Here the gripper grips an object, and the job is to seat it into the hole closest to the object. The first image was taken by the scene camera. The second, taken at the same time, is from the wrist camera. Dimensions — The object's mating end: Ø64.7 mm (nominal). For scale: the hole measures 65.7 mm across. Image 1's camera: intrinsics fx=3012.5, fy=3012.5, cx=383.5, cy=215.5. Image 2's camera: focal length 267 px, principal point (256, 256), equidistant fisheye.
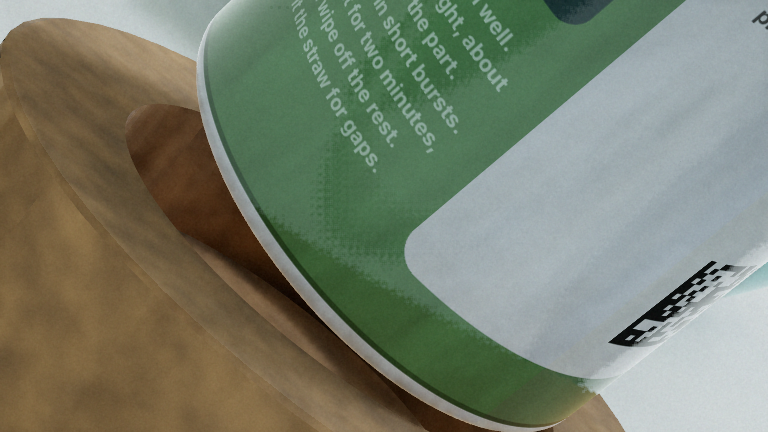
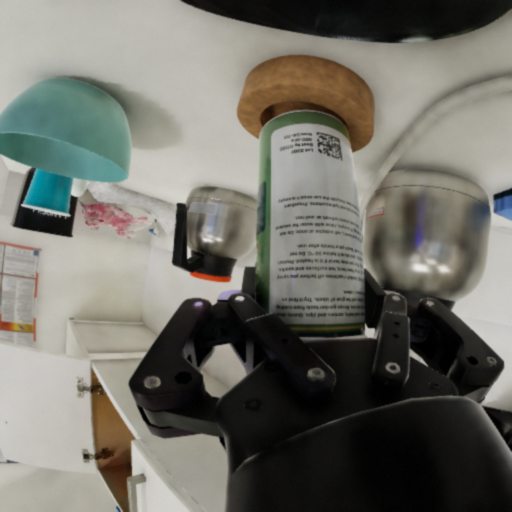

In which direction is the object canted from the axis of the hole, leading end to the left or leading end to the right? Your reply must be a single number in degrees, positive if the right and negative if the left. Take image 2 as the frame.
-10
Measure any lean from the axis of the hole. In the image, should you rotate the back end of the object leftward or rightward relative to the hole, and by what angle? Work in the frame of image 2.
Leftward, 10°
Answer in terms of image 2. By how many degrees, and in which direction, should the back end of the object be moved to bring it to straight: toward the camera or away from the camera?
10°, away from the camera
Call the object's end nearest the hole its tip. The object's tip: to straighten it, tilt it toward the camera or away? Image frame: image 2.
Toward, by 10°.
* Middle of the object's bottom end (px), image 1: (386, 220)
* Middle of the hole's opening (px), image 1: (343, 277)
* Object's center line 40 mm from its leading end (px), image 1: (623, 18)
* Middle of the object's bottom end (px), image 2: (304, 138)
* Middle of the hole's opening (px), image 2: (304, 127)
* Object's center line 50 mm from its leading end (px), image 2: (307, 200)
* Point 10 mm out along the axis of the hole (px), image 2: (302, 138)
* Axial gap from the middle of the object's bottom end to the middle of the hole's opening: 9.4 mm
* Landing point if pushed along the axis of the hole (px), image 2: (305, 127)
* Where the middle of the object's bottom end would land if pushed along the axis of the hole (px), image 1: (340, 277)
